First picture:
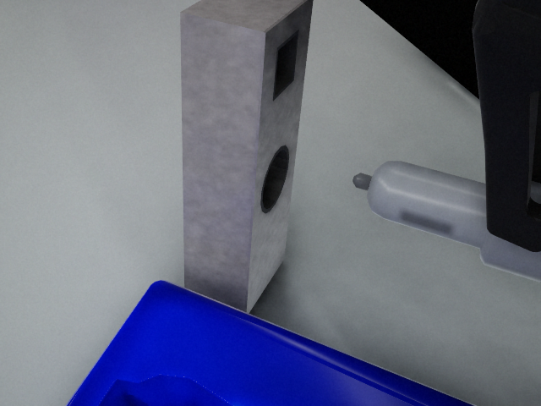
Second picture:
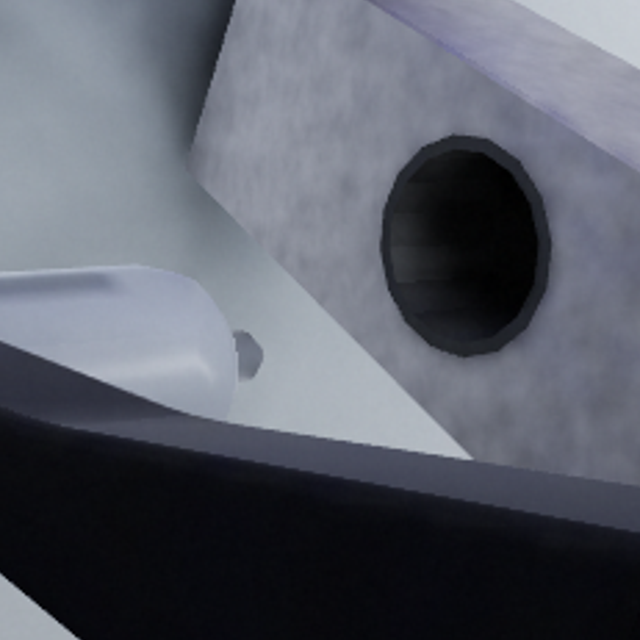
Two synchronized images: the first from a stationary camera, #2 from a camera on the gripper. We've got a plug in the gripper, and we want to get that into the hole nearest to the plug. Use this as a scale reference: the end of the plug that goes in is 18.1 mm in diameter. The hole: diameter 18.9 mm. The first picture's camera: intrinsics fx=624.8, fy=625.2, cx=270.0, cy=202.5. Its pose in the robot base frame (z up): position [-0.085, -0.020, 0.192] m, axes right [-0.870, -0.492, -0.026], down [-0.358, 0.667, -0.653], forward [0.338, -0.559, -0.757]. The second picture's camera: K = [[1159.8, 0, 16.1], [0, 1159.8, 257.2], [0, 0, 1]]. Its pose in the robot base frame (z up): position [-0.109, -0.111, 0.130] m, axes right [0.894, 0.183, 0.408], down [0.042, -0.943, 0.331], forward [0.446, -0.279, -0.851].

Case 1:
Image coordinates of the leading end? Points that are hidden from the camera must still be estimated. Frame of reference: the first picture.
(353, 178)
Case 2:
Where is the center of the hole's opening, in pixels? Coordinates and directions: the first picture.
(275, 179)
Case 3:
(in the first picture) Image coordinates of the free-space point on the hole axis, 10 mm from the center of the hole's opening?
(305, 188)
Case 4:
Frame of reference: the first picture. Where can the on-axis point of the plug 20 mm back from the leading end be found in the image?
(417, 197)
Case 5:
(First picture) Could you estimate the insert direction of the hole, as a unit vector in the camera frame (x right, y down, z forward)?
[-0.91, -0.29, 0.28]
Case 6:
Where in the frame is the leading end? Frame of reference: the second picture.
(257, 354)
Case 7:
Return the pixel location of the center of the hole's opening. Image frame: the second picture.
(458, 246)
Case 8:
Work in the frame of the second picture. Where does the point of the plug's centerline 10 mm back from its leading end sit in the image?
(166, 364)
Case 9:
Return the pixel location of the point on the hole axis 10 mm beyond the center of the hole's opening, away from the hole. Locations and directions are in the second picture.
(380, 250)
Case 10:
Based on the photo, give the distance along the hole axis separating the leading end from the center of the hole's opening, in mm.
22 mm
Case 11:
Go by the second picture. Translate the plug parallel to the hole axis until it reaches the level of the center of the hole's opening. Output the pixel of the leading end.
(435, 336)
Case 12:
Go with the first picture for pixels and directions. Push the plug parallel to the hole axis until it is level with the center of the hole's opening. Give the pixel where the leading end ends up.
(287, 159)
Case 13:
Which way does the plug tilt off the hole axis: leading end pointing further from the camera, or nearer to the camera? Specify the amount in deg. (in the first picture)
0°
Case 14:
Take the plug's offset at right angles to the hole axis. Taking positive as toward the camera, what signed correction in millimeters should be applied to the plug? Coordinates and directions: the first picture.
+7 mm
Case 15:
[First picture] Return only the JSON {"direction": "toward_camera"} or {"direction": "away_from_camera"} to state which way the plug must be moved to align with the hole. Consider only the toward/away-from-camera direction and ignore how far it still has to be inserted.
{"direction": "toward_camera"}
